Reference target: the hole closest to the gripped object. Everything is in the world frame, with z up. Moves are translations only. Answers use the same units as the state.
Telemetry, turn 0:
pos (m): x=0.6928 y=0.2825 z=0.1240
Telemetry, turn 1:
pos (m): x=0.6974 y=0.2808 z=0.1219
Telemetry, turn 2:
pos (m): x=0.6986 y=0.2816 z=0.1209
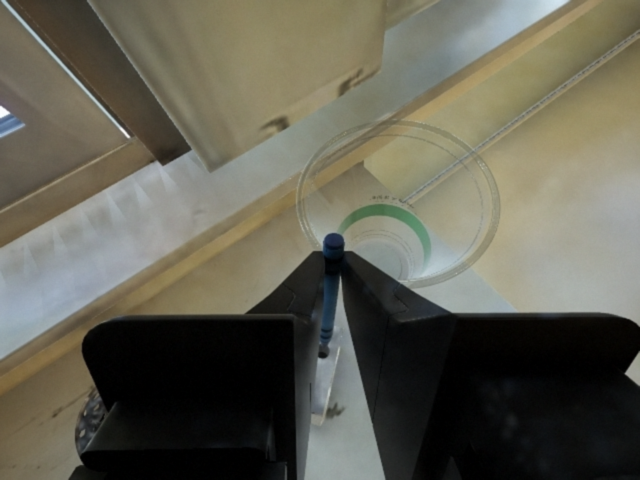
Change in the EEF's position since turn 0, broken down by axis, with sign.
x=0.0058 y=-0.0009 z=-0.0031

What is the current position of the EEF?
x=0.6986 y=0.2816 z=0.1209
